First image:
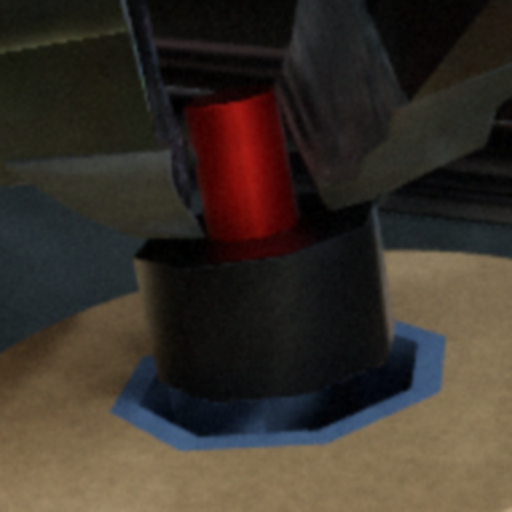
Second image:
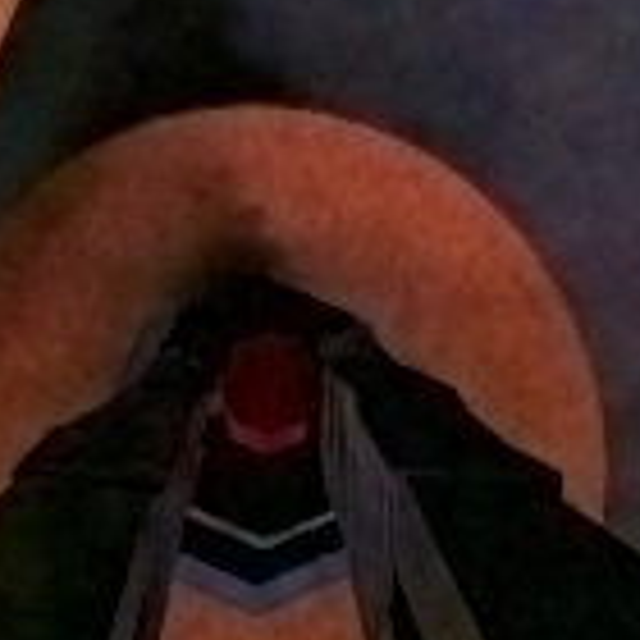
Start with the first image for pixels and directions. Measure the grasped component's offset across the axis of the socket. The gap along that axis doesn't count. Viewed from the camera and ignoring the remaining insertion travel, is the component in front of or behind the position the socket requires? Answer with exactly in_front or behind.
behind
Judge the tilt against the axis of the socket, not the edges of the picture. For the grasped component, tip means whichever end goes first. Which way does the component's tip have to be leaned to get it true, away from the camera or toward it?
Away
